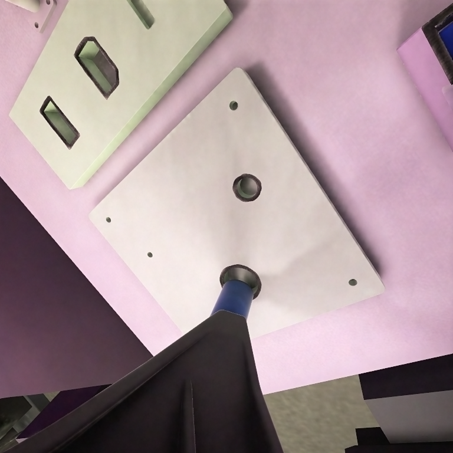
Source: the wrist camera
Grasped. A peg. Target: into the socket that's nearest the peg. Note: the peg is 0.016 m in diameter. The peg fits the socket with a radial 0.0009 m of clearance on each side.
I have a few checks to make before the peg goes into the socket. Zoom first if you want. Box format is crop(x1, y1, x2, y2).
crop(200, 230, 300, 330)
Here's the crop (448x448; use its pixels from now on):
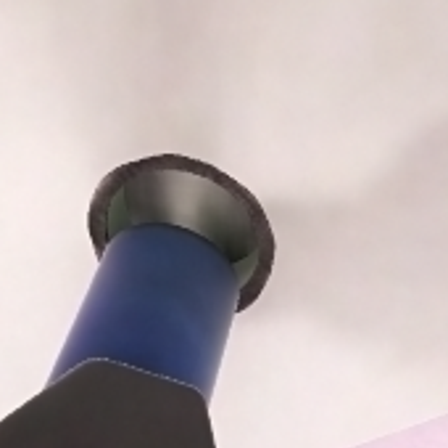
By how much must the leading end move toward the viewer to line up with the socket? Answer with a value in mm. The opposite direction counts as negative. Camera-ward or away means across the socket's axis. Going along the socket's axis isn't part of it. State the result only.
3.2
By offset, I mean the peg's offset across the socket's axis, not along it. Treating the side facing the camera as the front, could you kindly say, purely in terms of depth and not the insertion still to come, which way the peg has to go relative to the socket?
Toward the front
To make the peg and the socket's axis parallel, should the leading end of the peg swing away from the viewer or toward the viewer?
away
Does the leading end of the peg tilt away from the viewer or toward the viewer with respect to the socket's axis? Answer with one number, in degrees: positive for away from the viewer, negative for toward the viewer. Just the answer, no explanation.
-5
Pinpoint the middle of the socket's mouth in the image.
(180, 240)
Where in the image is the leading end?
(170, 276)
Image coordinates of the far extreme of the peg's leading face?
(150, 323)
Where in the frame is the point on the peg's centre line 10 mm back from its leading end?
(148, 340)
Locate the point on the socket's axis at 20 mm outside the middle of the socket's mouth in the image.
(131, 355)
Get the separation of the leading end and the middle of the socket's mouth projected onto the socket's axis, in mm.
2.7
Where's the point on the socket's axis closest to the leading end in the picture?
(174, 253)
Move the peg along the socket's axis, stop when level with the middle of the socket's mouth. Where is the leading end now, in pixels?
(176, 263)
